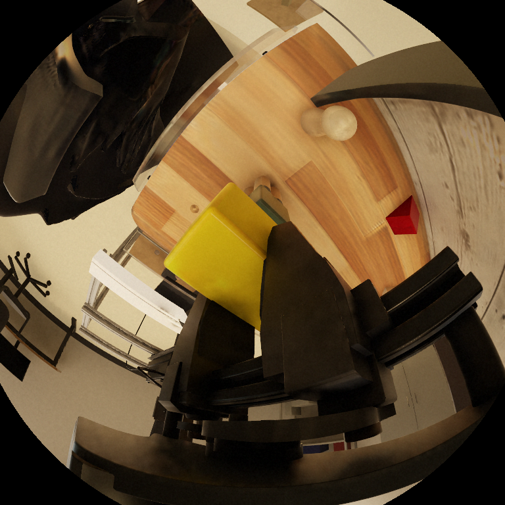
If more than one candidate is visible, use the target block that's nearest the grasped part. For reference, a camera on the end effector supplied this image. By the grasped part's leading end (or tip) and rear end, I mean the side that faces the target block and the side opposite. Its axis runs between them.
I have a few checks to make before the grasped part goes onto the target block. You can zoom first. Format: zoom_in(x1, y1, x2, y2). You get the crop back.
zoom_in(130, 130, 370, 370)
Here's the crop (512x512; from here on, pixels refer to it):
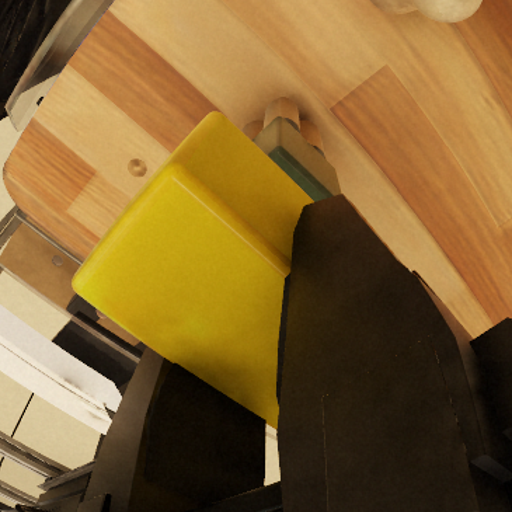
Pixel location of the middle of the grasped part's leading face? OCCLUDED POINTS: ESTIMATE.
[278, 255]
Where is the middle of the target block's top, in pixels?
[277, 211]
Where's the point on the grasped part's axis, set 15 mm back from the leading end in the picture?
[273, 301]
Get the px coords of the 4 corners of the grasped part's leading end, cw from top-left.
[216, 105], [414, 302], [320, 360], [127, 204]
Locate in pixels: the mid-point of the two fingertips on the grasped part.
[276, 304]
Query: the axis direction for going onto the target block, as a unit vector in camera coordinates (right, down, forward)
[0.04, -0.61, 0.79]
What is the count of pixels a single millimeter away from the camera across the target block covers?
3.0
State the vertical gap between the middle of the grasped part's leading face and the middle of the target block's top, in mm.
32.4 mm
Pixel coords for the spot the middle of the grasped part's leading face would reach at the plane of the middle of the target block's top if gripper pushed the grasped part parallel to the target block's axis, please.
[279, 184]
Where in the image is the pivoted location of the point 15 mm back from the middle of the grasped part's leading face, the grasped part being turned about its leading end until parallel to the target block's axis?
[277, 305]
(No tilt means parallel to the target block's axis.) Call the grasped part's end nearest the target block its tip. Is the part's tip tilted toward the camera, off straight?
No.
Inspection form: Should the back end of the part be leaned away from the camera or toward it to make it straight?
The back end should be leaned 3° away from the camera.
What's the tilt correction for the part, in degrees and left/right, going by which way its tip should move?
3° left
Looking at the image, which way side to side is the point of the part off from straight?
Right
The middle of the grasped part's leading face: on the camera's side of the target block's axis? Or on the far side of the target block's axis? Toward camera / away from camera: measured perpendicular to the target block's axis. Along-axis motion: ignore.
camera's side
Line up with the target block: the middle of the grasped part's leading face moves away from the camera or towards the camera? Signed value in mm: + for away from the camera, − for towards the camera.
+8.7
